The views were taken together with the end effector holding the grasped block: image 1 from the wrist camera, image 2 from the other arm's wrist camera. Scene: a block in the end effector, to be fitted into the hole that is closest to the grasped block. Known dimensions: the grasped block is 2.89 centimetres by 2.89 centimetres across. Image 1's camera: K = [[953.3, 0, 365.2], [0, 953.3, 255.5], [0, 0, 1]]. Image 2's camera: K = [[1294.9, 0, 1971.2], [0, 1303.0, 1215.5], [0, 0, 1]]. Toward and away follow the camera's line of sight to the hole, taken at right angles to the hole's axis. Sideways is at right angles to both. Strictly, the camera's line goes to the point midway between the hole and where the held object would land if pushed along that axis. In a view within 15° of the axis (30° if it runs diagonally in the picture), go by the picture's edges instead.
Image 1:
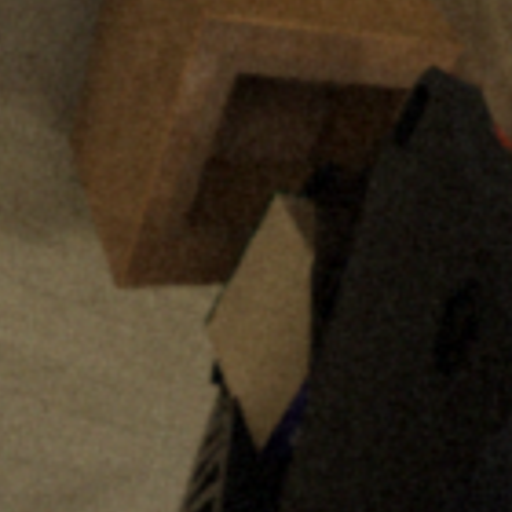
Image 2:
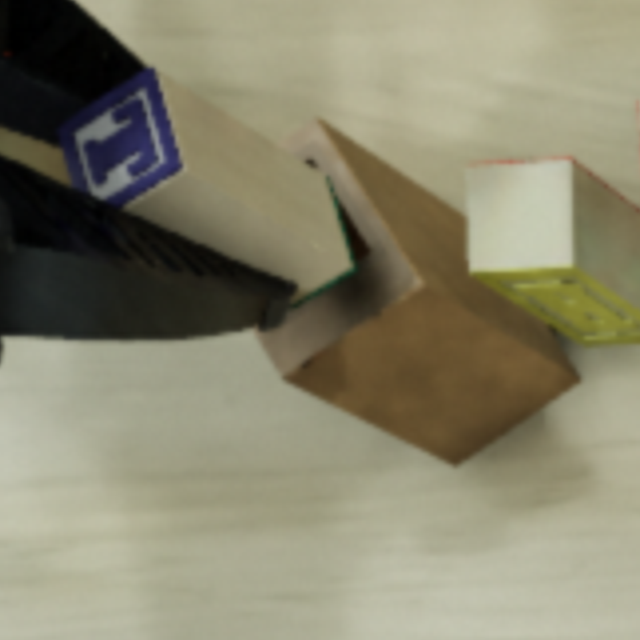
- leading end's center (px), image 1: (311, 272)
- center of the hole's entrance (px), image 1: (295, 157)
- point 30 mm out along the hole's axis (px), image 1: (368, 292)
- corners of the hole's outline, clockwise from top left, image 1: (236, 72), (409, 88), (342, 225), (182, 226)
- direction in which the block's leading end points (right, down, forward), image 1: [-0.38, -0.63, 0.68]
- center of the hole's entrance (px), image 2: (293, 236)
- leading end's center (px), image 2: (299, 251)
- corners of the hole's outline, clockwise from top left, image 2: (215, 222), (311, 156), (371, 251), (276, 317)
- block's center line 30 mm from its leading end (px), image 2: (117, 146)
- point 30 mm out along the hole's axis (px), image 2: (129, 140)
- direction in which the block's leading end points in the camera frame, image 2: [0.13, 0.08, 0.99]
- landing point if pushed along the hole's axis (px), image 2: (345, 278)
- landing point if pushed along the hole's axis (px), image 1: (292, 234)
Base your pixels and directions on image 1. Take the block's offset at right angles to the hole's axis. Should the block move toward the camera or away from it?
toward
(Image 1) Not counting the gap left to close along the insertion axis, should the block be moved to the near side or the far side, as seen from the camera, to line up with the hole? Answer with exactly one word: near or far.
near
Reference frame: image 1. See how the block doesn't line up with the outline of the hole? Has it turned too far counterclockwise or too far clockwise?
clockwise
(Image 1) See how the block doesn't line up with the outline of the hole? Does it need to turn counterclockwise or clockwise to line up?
counterclockwise
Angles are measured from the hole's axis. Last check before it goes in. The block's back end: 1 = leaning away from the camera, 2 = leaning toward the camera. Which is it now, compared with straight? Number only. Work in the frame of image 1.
2
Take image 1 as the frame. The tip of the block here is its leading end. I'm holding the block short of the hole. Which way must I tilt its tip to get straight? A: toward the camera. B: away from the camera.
A
